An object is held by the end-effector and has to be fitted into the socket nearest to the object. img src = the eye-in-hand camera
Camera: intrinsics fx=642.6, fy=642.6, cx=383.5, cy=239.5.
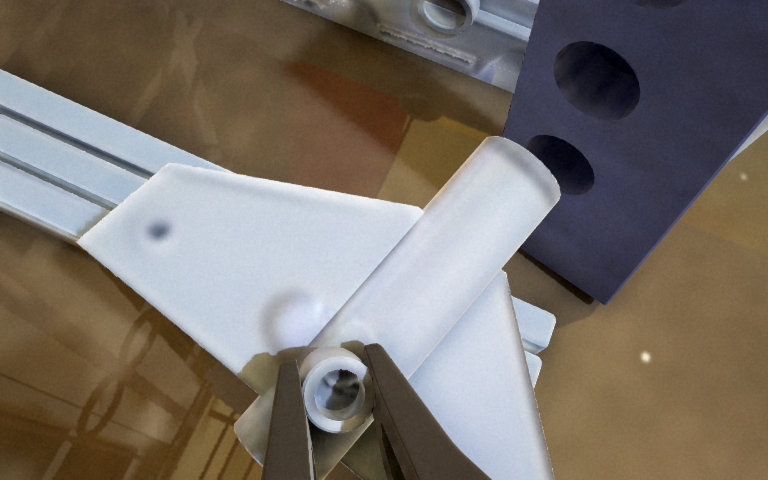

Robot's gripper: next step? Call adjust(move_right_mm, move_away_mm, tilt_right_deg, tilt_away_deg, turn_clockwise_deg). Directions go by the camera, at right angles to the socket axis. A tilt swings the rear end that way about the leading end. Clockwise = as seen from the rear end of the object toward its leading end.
adjust(-0.3, -1.9, 0, -13, 0)
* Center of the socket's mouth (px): [595, 82]
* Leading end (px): [522, 168]
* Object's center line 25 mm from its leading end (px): [456, 245]
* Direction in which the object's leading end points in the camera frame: [0.65, -0.74, 0.14]
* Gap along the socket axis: 0.0324 m
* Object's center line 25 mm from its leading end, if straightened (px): [460, 239]
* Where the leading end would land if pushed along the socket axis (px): [592, 87]
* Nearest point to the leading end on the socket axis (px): [524, 164]
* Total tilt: 12.8°
